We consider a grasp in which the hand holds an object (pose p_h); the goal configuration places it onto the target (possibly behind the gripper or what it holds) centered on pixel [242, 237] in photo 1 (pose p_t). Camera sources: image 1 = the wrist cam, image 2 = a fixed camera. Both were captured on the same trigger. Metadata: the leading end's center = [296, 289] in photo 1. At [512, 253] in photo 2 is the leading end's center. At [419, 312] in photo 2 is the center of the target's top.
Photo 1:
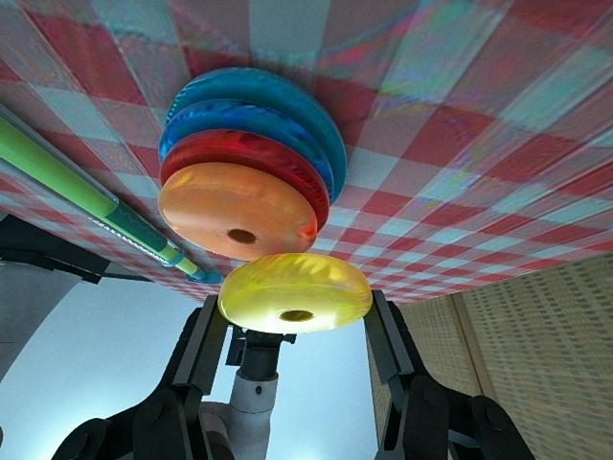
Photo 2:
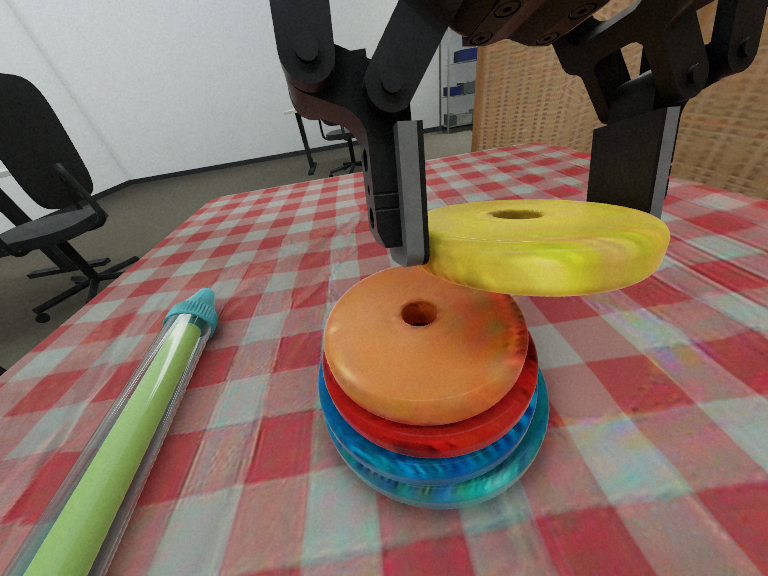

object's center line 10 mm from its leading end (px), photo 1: [296, 307]
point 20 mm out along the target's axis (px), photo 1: [233, 269]
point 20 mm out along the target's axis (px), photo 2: [416, 275]
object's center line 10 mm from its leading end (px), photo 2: [515, 226]
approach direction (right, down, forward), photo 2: [0.13, 0.79, 0.60]
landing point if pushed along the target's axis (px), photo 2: [503, 304]
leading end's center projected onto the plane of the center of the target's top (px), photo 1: [300, 248]

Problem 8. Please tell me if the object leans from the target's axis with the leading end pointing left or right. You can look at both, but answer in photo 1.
left

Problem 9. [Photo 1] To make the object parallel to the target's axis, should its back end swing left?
yes

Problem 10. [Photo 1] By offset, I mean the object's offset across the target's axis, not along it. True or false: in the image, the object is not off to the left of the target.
True

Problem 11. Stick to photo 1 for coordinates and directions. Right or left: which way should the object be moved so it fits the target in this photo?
left

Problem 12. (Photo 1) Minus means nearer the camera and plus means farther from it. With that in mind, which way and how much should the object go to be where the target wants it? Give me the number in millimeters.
-1.7 mm

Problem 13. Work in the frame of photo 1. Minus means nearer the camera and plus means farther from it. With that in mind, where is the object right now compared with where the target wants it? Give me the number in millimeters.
+1.7 mm

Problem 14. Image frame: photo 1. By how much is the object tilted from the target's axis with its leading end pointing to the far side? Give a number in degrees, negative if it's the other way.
12.3

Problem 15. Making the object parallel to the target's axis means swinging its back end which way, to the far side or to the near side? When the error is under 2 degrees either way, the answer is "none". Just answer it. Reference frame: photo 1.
far side
